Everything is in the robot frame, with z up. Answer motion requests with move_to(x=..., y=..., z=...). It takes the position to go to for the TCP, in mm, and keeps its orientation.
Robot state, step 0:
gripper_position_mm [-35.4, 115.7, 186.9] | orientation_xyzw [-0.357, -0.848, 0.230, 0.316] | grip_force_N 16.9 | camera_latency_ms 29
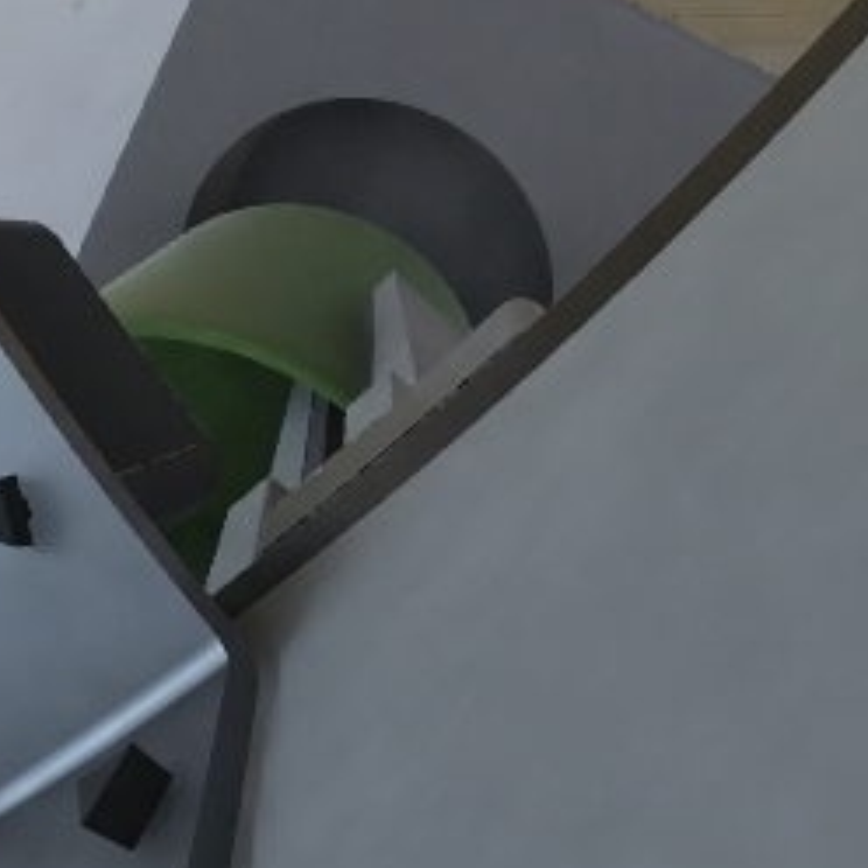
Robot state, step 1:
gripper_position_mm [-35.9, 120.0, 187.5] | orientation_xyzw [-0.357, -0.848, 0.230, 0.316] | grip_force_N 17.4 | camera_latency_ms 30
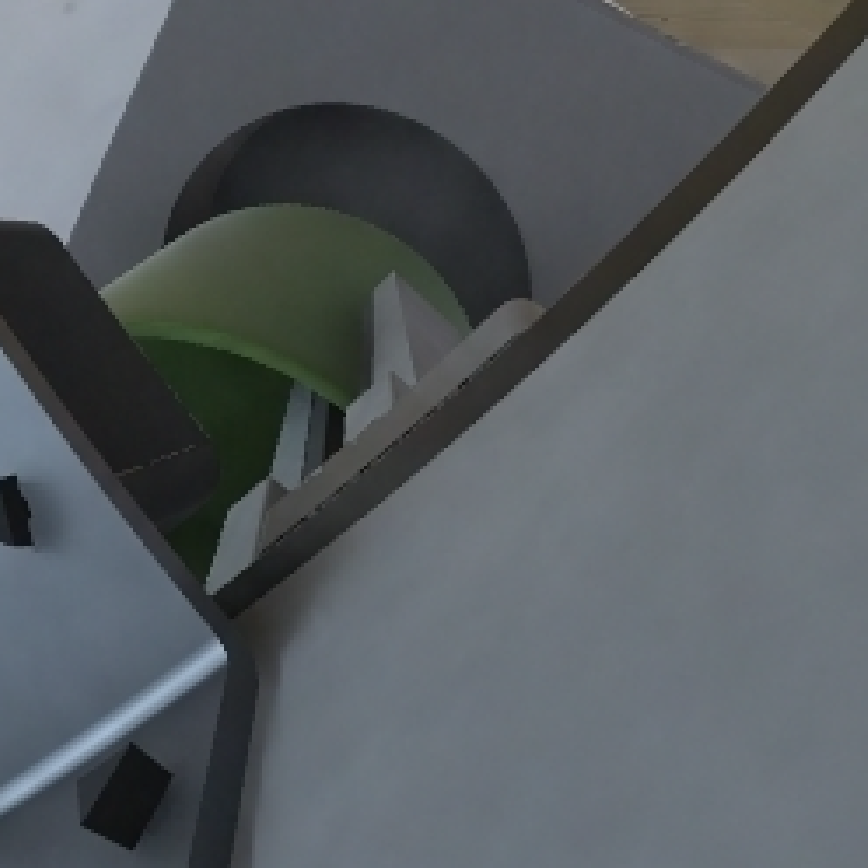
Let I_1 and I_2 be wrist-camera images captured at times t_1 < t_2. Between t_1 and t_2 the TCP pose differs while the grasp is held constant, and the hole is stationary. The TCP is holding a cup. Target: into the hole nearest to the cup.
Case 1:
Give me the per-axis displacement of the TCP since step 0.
[-0.5, 4.3, 0.6]
